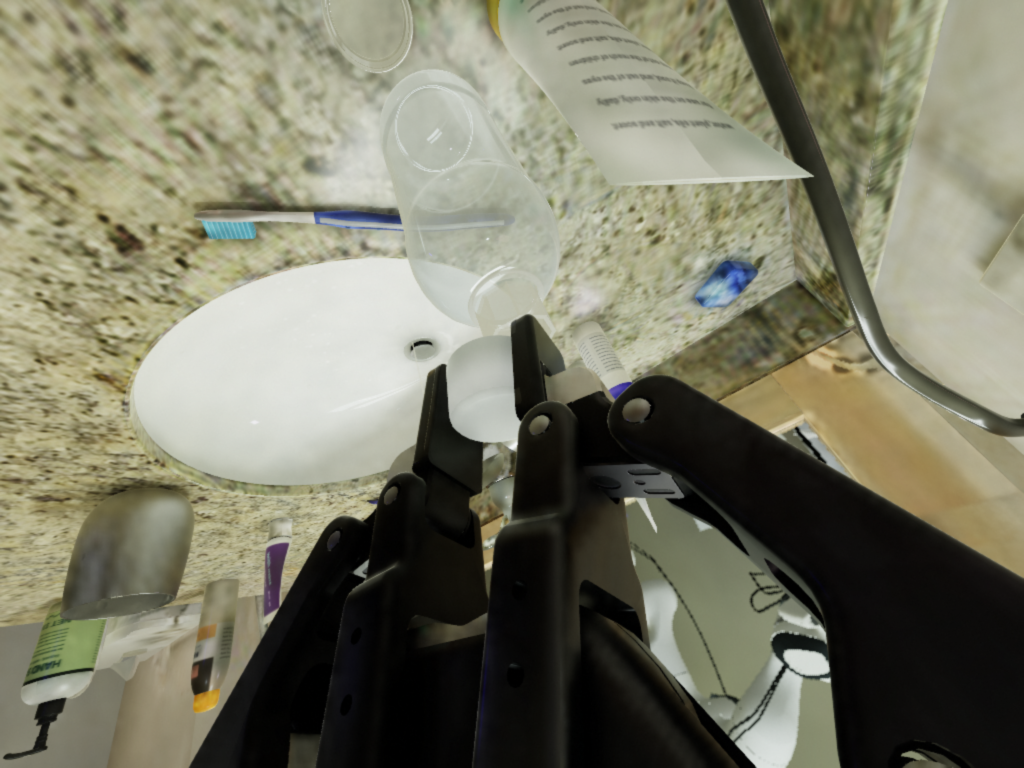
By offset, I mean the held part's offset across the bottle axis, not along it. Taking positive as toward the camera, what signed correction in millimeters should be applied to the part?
-3 mm

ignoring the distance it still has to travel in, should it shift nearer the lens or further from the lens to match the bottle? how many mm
further from the lens, 3 mm

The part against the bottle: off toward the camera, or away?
toward the camera

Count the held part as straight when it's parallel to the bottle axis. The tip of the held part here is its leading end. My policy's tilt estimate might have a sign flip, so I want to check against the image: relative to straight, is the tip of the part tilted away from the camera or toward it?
The tip is tilted away from the camera.

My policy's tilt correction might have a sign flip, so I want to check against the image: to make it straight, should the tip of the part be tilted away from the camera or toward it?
The tip should be tilted toward the camera.

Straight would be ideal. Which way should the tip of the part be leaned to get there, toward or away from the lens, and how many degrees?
Toward the lens, 6°

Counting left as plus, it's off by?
12 mm

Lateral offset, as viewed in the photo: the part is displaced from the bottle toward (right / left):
Left

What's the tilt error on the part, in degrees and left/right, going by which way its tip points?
7° right
